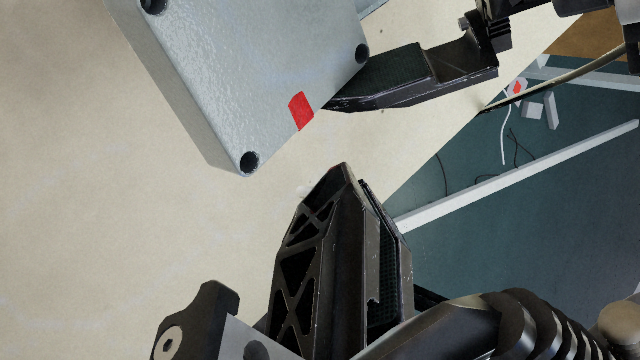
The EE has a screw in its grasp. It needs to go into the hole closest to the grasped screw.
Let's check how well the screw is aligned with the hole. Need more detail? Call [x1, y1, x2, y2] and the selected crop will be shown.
[220, 130, 320, 230]
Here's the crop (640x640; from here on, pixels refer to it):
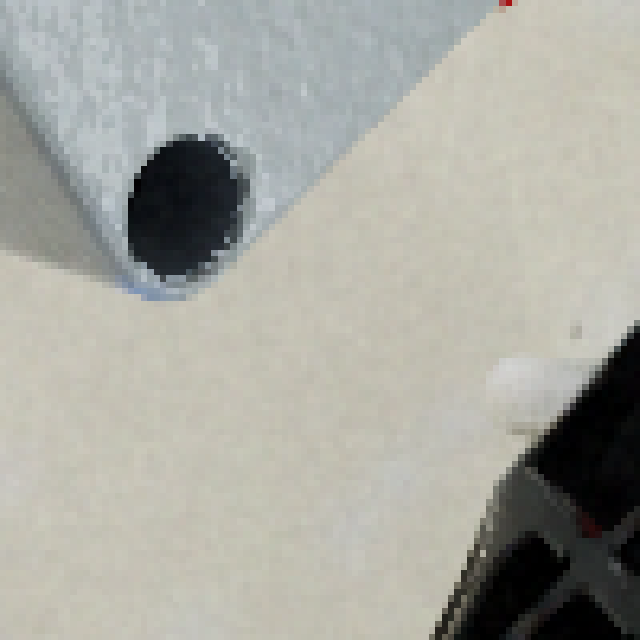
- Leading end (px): (503, 394)
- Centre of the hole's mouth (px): (186, 209)
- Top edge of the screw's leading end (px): (511, 354)
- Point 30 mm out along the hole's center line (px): (570, 343)
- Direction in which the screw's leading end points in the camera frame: [-0.79, -0.05, 0.62]
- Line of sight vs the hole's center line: 41.8 deg
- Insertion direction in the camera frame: [-0.72, -0.24, 0.65]
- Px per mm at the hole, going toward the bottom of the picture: 18.1
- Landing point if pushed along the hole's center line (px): (222, 290)
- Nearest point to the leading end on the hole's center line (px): (470, 308)

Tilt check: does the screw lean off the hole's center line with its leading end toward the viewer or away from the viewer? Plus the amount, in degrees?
Unclear from this view: somewhere between 25.0 deg toward and 3.0 deg away. A closer look or another angle would help.

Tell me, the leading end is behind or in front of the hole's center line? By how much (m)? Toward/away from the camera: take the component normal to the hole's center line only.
Behind, 0.005 m

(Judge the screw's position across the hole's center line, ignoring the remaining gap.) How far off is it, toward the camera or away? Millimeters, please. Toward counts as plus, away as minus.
-5 mm

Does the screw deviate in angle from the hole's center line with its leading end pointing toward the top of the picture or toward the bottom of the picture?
Down

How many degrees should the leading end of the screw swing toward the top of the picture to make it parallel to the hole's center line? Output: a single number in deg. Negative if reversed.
+12.1
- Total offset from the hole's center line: 0.006 m
